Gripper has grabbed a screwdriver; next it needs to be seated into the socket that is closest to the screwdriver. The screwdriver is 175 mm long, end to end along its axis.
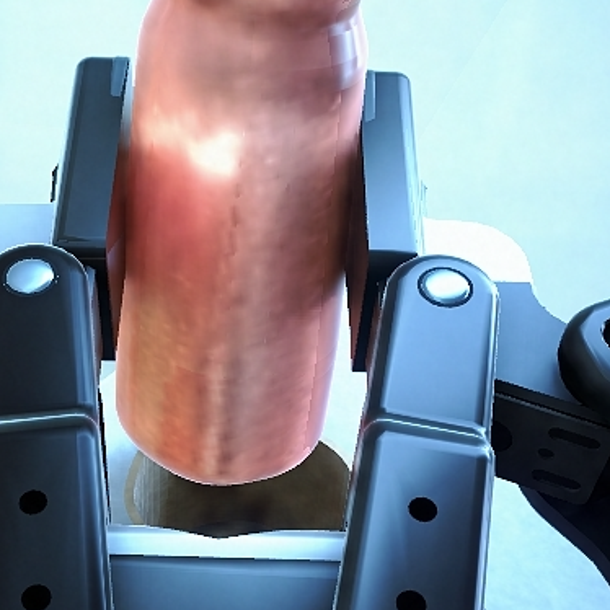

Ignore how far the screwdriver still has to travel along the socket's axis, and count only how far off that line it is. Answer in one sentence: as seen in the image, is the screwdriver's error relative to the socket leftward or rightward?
Its error is leftward.
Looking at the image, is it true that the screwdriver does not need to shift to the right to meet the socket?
No
